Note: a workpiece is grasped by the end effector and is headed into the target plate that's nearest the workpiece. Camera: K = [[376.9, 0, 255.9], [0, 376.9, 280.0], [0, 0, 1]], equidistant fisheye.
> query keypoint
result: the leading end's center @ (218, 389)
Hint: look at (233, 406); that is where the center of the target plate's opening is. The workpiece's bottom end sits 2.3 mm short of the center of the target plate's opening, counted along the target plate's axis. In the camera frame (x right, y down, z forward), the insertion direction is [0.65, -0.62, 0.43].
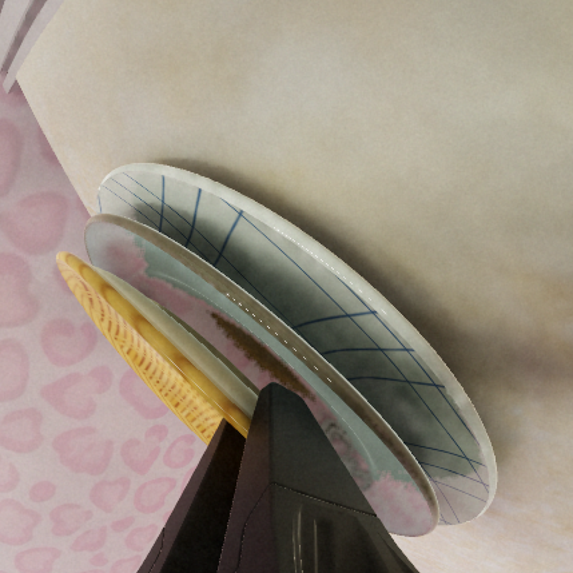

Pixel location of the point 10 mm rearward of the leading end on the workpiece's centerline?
(203, 404)

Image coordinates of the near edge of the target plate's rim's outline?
(295, 358)

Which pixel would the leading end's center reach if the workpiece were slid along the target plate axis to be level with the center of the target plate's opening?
(221, 385)

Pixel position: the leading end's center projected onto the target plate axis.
(230, 409)

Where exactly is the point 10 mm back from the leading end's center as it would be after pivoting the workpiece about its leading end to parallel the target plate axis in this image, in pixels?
(203, 404)

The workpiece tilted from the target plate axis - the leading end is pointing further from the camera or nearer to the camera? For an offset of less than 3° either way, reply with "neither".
neither

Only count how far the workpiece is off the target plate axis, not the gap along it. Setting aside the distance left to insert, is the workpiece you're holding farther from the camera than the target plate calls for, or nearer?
Nearer

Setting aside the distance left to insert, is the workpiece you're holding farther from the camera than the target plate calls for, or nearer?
Nearer

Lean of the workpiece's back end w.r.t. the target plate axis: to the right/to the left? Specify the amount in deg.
0°
